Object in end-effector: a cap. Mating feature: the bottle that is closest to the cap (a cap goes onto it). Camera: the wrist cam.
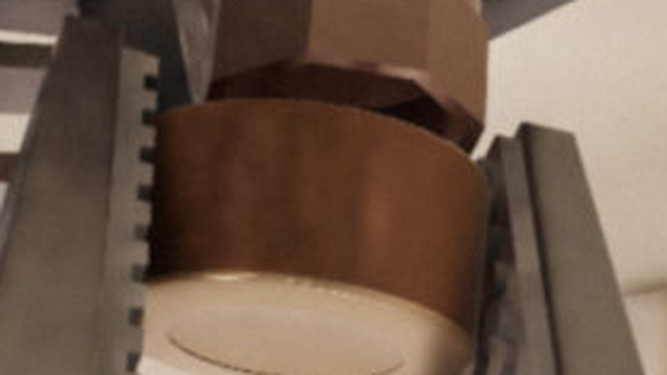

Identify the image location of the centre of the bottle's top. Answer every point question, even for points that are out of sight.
(336, 134)
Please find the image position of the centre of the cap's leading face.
(308, 169)
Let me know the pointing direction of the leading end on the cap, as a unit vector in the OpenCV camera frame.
[0.10, -0.89, 0.44]
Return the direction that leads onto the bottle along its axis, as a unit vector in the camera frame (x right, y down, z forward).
[0.05, -0.81, 0.58]
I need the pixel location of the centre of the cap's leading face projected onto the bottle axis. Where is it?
(333, 170)
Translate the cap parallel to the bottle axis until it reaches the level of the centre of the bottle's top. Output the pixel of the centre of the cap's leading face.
(312, 132)
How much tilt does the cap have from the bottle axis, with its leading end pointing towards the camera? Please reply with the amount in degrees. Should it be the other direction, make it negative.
9
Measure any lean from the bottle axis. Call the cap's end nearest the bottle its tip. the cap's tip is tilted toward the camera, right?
yes
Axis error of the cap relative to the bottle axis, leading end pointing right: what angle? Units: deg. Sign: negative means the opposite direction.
2
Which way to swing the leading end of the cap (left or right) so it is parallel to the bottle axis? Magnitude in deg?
left, 2°
